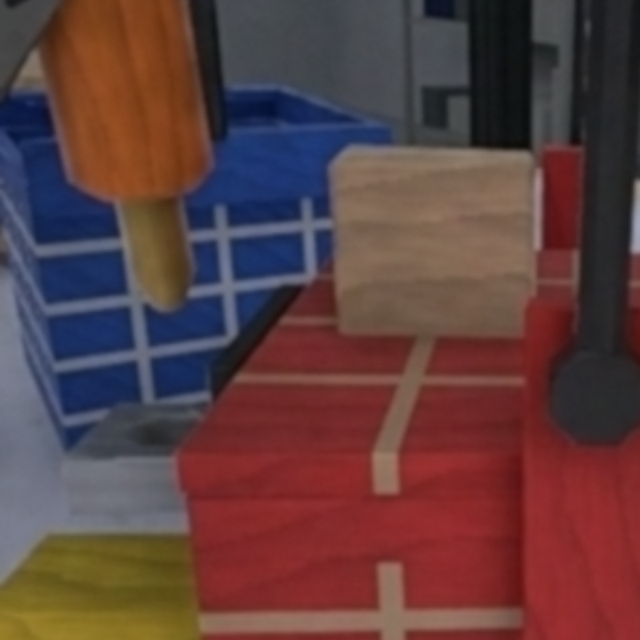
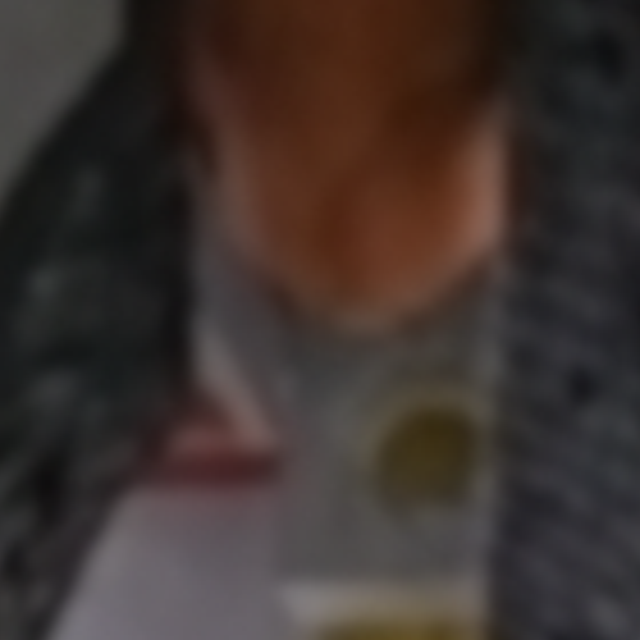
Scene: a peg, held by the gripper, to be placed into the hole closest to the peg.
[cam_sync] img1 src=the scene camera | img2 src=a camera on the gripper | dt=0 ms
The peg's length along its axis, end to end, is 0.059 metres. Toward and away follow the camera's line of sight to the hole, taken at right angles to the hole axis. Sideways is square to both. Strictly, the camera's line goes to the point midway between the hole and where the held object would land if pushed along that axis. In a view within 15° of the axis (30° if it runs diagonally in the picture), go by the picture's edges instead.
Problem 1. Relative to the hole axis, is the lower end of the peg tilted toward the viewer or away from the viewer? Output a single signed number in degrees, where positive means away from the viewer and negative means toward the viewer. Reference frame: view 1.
8
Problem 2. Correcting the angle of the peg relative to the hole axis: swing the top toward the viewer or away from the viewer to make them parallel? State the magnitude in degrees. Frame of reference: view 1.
8° away
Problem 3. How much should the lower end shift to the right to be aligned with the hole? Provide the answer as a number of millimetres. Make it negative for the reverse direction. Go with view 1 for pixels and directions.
-1.7
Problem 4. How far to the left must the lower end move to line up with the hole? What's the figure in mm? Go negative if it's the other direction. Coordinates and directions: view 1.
1.7
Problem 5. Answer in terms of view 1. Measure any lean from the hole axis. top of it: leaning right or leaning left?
left
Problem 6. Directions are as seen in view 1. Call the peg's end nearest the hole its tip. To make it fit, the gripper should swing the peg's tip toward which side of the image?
Left
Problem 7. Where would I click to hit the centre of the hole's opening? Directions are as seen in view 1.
(169, 429)
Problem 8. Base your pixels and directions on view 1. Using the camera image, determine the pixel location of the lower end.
(170, 306)
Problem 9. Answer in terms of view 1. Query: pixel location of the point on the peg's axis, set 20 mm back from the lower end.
(136, 137)
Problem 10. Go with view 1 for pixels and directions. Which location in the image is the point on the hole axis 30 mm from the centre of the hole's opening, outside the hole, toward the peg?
(138, 179)
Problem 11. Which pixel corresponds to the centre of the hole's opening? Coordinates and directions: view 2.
(419, 431)
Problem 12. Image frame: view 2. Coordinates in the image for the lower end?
(369, 303)
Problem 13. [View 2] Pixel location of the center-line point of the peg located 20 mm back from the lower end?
(363, 150)
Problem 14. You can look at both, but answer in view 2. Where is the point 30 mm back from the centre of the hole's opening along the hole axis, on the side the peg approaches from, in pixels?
(321, 223)
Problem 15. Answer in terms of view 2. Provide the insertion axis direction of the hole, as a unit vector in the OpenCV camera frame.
[0.14, 0.48, 0.86]
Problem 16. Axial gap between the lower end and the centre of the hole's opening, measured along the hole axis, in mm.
15.4 mm
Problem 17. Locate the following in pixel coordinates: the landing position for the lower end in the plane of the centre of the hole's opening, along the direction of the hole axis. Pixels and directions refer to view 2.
(415, 403)
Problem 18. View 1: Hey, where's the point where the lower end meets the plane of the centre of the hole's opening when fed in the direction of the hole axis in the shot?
(184, 428)
